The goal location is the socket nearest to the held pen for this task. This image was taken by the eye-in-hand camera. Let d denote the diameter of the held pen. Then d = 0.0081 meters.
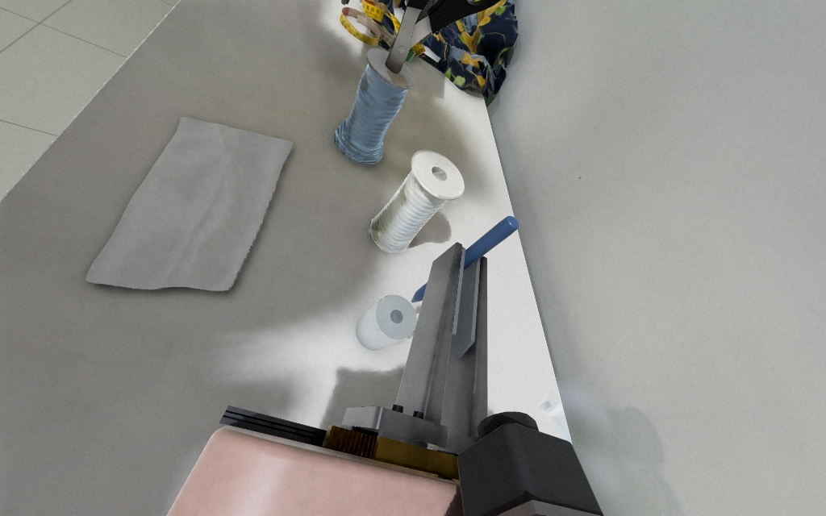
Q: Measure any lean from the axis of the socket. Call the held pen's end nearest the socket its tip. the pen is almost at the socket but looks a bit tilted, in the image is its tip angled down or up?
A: its tip is angled down.
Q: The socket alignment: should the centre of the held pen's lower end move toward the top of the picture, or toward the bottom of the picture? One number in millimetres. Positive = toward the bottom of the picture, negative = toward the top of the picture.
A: 2.5
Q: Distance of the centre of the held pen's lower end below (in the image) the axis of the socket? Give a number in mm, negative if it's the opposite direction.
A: -2.5
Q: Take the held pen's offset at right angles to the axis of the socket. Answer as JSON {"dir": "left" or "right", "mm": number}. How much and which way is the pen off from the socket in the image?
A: {"dir": "left", "mm": 1.9}
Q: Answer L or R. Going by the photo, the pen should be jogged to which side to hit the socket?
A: R
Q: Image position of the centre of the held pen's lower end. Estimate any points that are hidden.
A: [411, 302]
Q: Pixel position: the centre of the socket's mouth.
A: [396, 316]
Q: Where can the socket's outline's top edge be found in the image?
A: [396, 309]
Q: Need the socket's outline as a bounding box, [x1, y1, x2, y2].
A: [390, 309, 403, 323]
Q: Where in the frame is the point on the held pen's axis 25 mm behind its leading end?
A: [429, 288]
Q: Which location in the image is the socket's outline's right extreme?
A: [403, 317]
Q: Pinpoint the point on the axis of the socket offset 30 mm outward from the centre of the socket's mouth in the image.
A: [414, 305]
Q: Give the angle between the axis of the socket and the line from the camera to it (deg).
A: 30
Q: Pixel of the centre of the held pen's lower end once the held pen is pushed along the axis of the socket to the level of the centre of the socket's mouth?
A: [394, 313]
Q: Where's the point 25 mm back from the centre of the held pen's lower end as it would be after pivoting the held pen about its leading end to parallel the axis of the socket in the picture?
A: [429, 290]
